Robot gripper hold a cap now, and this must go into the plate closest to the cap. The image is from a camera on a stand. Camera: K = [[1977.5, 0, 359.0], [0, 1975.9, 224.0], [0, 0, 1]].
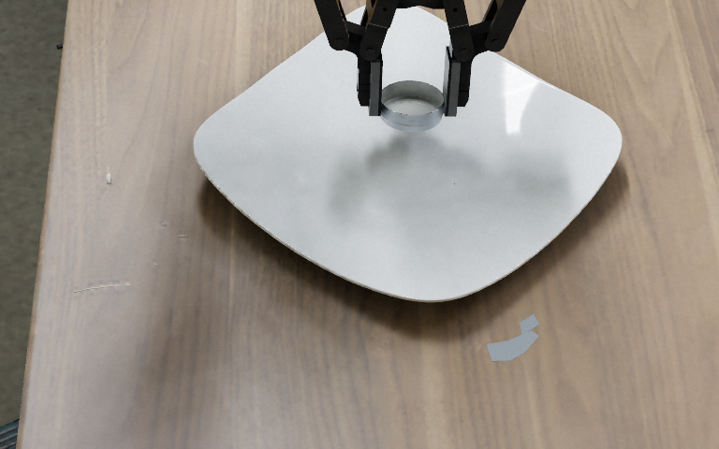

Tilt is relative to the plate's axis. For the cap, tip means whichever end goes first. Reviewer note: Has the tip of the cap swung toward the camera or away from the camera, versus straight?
The tip has swung 10° toward the camera.

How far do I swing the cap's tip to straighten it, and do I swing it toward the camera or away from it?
10°, away from the camera

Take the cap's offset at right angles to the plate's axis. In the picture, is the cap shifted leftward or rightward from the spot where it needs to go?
It's shifted leftward.

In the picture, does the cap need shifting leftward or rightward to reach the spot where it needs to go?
It needs shifting rightward.

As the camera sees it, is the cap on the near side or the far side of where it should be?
the far side
